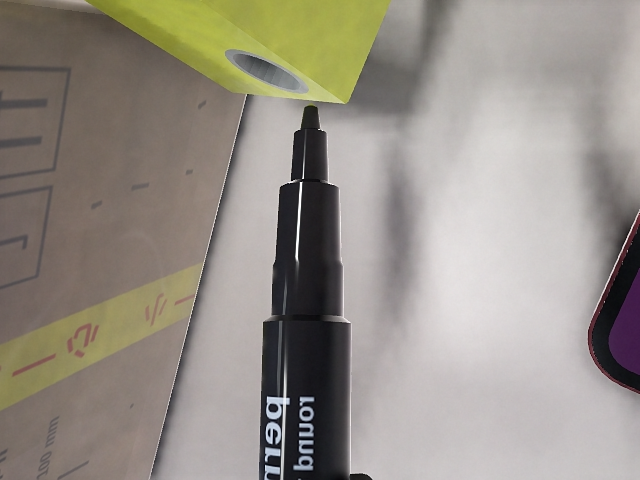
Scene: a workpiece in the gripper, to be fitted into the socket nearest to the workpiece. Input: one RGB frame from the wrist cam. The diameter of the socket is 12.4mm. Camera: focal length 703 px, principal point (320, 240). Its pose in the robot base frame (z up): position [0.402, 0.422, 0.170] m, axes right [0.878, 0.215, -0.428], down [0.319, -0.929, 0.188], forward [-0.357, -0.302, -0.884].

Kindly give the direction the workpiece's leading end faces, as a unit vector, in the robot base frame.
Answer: [-0.36, 0.87, -0.34]
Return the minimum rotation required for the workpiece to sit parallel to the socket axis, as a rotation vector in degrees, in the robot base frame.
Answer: [-2, -9, -20]
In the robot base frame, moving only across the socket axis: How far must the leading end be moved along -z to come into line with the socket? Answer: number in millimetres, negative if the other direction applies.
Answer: -2.6
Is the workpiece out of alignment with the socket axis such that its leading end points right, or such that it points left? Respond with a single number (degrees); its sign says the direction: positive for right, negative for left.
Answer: -20.5
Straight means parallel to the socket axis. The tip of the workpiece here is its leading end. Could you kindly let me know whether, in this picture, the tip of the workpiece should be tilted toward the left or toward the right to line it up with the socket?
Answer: The tip should be tilted toward the right.
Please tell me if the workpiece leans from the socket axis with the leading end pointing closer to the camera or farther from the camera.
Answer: Farther
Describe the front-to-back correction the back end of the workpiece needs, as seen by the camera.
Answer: Leaning away from the camera
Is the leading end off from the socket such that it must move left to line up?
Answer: Yes
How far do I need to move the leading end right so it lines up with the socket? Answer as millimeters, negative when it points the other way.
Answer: -8.8
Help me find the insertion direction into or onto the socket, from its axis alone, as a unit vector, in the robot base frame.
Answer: [0.02, 0.92, -0.40]
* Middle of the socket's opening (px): (266, 72)
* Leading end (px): (311, 102)
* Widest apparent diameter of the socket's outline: 74 px
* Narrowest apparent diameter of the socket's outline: 19 px
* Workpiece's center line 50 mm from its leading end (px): (305, 406)
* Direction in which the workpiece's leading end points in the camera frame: [0.01, -0.99, 0.17]
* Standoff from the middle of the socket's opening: 2.0 mm
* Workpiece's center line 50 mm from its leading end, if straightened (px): (193, 379)
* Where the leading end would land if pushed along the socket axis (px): (315, 92)
